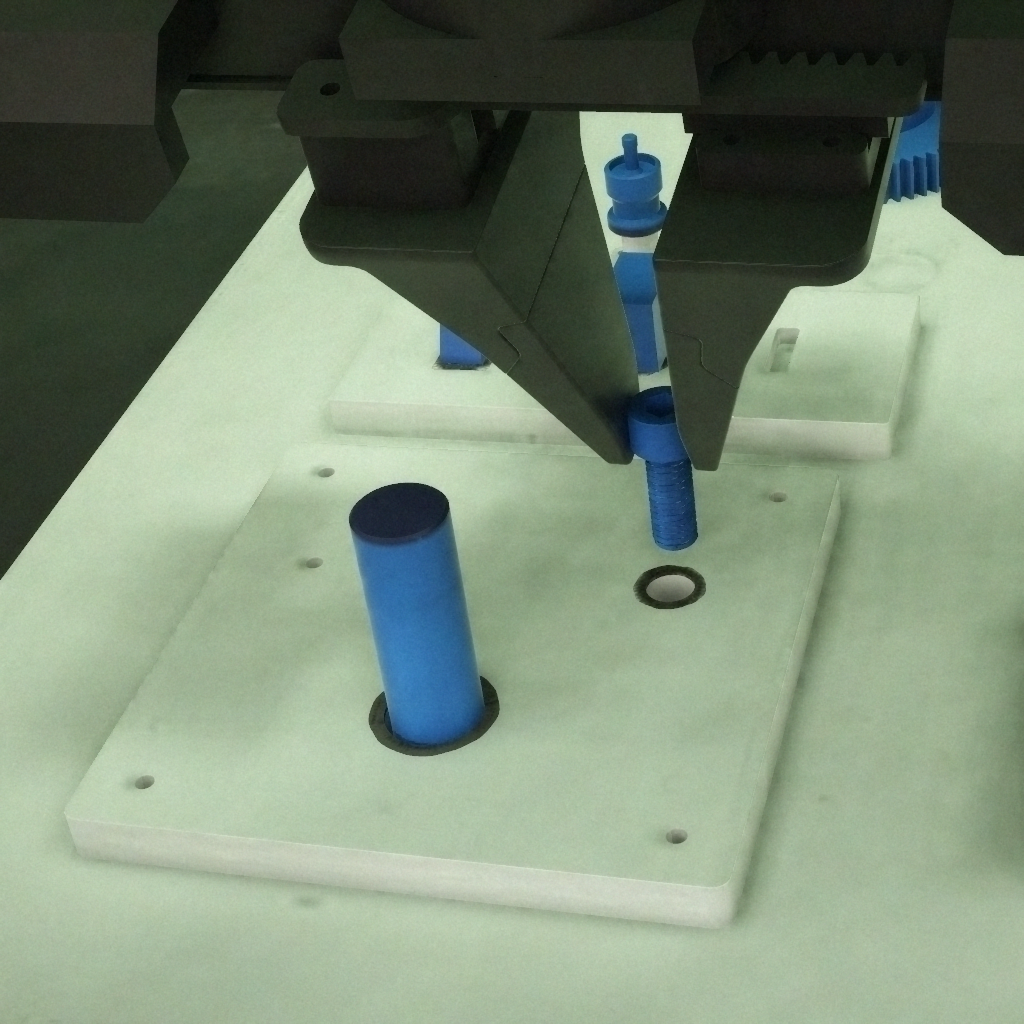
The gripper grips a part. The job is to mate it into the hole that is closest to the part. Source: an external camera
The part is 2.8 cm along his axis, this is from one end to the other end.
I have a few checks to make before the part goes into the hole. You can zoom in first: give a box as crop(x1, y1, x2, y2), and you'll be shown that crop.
crop(540, 370, 820, 650)
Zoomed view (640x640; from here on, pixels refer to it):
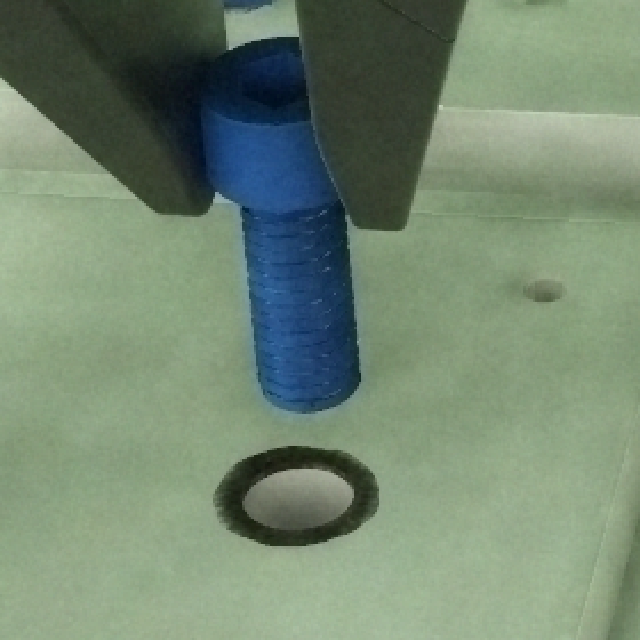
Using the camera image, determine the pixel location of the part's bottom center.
(309, 382)
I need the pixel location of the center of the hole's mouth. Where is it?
(297, 495)
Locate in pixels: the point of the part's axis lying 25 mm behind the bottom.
(283, 110)
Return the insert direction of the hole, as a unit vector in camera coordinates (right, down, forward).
[0.13, 0.81, 0.57]
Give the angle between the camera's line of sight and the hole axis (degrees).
53°
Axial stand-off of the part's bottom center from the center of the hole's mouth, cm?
0.81 cm
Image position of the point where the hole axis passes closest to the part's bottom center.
(288, 411)
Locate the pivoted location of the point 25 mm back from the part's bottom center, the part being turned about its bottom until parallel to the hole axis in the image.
(281, 110)
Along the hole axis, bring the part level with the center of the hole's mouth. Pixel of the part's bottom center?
(318, 465)
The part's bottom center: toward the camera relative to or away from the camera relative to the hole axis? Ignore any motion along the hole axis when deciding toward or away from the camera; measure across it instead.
Away
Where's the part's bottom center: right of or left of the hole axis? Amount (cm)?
Right, 0.18 cm
